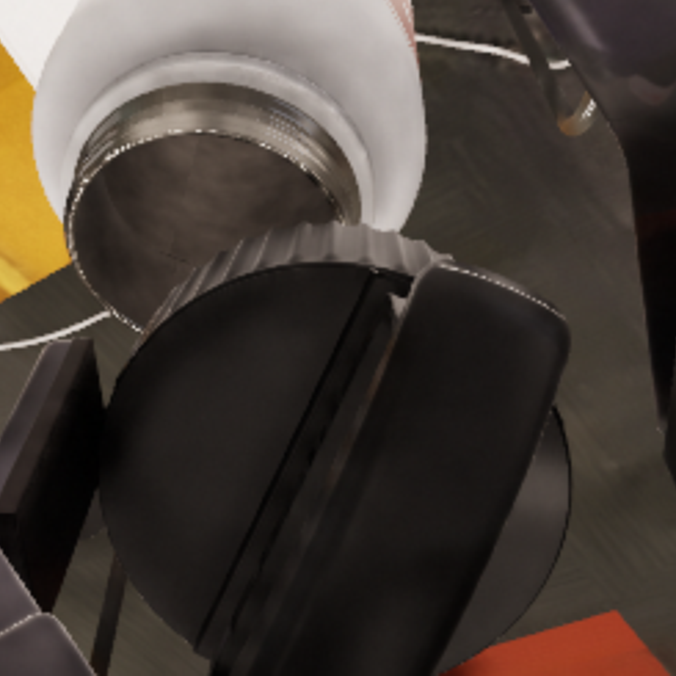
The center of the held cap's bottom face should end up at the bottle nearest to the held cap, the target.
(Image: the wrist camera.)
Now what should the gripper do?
Swing the held cap's back end 2.9° right and 21.5° to the far side, pivoting on its leading end. Shift the held cap 25.8 mm left and 1.5 mm to the near side. Then slide it straight on.
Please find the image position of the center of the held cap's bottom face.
(332, 416)
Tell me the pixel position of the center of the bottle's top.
(207, 250)
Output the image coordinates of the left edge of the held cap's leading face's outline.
(131, 388)
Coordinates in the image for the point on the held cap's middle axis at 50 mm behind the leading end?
(322, 610)
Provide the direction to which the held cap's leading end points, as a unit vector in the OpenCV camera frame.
[0.10, -0.21, 0.97]
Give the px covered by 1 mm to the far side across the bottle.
3.9
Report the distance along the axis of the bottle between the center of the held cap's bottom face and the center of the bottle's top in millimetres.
38.1 mm
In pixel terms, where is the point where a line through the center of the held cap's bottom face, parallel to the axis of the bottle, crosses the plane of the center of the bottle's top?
(335, 271)
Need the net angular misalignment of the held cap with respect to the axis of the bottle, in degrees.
21.7°
